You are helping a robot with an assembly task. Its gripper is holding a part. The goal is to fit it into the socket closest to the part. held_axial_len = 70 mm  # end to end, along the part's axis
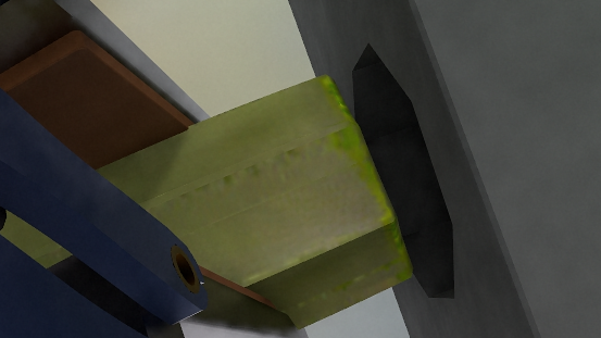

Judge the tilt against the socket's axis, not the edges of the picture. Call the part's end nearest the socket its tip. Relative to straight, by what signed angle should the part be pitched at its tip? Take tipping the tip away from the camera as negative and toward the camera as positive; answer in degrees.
-8°
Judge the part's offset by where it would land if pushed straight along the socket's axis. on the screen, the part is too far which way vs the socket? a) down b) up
b
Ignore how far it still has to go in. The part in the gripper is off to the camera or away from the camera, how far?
Away from the camera, 5.2 mm.
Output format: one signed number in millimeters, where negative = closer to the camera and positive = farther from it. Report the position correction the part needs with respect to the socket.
-5.2
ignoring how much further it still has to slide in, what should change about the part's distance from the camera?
make it closer
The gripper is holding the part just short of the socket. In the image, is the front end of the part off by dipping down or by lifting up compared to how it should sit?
up
